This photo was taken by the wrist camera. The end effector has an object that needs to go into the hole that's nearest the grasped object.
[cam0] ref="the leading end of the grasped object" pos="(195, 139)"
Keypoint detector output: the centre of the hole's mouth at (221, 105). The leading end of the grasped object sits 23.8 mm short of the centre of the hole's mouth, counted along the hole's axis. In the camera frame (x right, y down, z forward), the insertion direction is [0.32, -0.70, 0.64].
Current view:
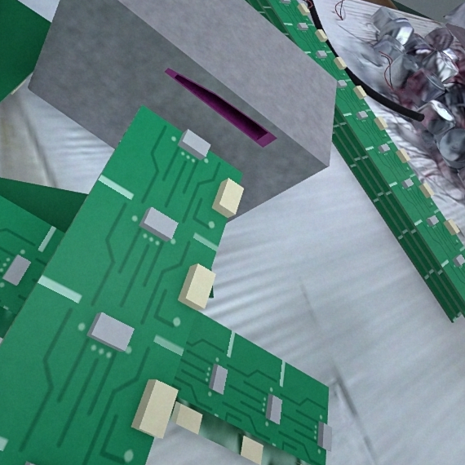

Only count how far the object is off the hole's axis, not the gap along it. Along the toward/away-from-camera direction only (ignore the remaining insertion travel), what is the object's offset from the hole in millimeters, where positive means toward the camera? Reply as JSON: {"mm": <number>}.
{"mm": 6.4}

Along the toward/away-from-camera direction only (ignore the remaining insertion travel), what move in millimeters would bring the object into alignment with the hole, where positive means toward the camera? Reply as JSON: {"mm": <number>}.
{"mm": -6.4}

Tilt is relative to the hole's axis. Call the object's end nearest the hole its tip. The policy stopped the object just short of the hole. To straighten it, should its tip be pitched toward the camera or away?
Its tip should be pitched away from the camera.

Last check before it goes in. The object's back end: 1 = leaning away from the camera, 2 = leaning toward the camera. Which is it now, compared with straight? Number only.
1

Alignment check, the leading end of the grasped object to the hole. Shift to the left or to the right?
Right
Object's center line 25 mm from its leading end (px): (157, 226)
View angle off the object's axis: 52°
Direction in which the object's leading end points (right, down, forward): [0.35, -0.77, 0.53]
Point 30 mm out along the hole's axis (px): (192, 177)
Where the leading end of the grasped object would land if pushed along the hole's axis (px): (219, 84)
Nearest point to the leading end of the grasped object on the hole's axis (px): (199, 160)
